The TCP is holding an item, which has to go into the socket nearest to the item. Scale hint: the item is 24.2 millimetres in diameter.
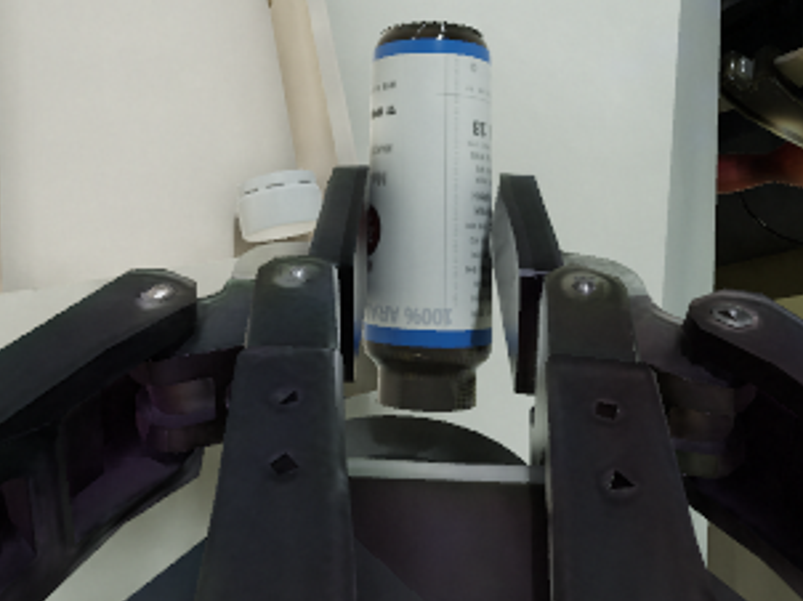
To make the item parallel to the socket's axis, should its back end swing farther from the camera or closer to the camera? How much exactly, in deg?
19° closer
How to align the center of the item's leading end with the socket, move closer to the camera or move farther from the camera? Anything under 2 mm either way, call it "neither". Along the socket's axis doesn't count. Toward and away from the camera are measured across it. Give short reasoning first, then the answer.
Leading end at (426, 402), socket at (396, 500)
Gap along the axis ≈ 7.3 mm
Pushed straight in, it lands at (426, 439)
Its miss has a component of 61.0 px farther from the camera
Scale that way ≈ 3.52 px/mm
Offset = 61.0 / 3.52 = 17.3 mm
Final answer: closer
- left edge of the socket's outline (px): (318, 496)
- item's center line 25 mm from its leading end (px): (428, 261)
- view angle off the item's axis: 80°
